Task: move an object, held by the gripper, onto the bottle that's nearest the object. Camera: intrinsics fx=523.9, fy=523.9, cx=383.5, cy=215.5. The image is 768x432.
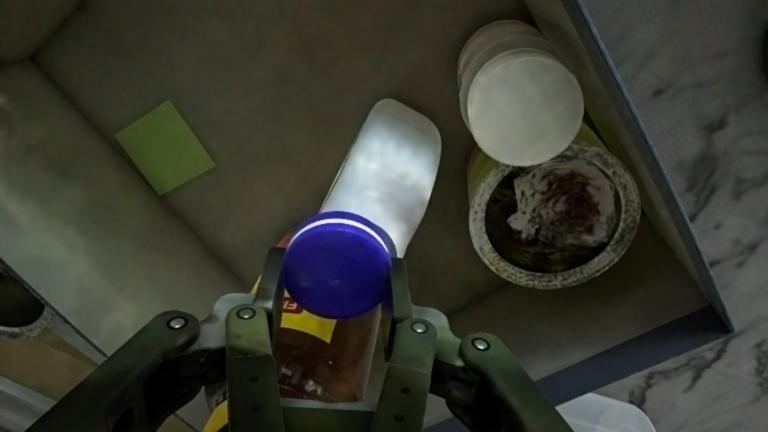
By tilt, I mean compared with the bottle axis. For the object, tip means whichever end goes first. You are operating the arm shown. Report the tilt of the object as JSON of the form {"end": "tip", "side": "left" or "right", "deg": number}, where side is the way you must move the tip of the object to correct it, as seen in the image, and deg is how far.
{"end": "tip", "side": "right", "deg": 7}
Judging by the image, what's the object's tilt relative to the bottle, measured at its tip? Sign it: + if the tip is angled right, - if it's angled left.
-7°
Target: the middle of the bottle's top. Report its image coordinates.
(356, 255)
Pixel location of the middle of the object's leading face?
(339, 256)
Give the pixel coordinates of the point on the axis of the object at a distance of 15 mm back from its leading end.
(336, 277)
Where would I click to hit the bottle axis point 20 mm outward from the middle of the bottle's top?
(347, 283)
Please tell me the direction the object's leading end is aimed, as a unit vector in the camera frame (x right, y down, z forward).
[-0.01, -0.46, 0.89]
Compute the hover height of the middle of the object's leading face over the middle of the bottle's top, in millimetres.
4.3 mm
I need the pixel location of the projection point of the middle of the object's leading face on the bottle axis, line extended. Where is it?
(354, 260)
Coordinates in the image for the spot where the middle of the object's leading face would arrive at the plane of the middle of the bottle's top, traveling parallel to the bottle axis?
(341, 250)
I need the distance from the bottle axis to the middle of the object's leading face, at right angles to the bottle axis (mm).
6.2 mm
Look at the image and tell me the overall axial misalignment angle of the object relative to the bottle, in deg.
7 degrees
